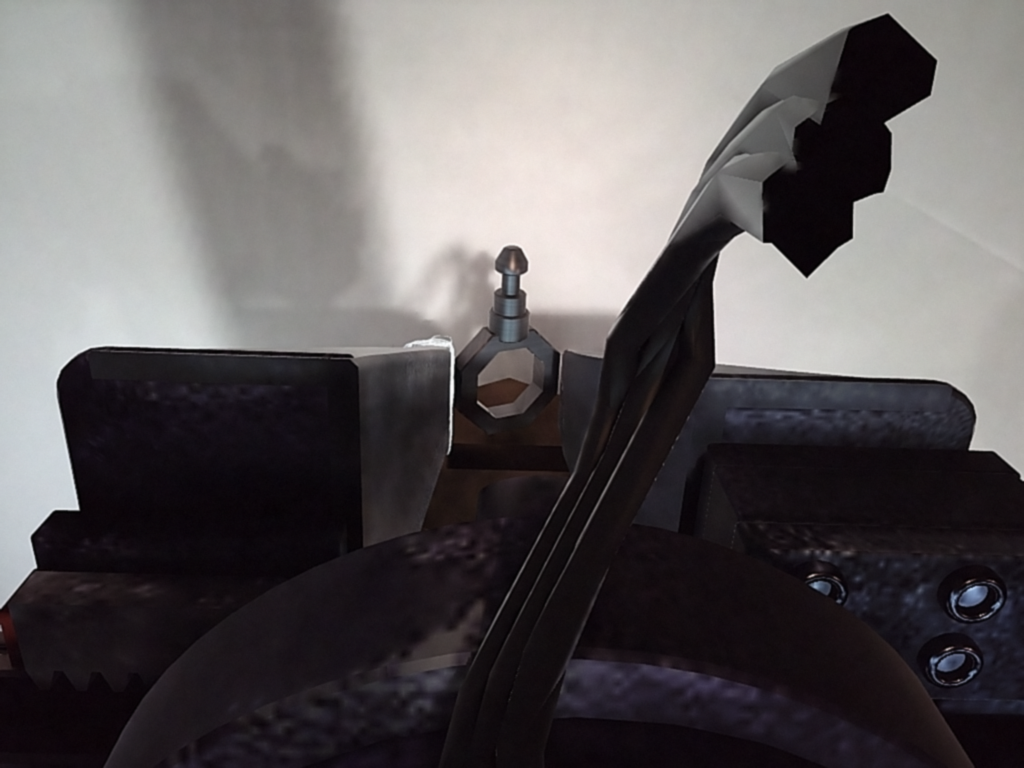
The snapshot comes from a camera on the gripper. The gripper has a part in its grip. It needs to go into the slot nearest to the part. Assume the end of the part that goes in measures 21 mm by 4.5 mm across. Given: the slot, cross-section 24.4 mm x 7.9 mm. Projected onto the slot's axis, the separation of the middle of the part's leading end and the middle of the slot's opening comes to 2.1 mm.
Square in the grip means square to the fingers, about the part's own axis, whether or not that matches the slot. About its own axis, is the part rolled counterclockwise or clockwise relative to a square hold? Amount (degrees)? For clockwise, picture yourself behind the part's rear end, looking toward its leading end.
24.4° counterclockwise

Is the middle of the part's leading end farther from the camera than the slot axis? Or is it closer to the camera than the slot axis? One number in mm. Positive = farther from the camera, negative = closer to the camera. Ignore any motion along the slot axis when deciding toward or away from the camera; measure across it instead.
7.2

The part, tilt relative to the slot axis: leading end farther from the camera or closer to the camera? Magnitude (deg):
6.1° closer

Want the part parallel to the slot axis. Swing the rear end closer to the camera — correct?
yes

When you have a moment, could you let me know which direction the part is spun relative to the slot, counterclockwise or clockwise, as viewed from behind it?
Counterclockwise

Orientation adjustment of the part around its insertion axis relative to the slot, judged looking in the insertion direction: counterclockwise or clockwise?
clockwise

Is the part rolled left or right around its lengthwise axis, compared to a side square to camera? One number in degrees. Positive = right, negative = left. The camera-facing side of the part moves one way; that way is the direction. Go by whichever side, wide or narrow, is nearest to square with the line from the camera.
26.8

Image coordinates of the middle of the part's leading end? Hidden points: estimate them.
(504,426)

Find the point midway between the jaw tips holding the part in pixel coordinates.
(505,365)

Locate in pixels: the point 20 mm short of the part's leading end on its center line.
(508,332)

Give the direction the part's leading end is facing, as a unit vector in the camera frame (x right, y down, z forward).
[-0.05, 0.89, 0.45]

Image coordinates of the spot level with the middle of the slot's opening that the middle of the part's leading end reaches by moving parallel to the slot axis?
(503,434)
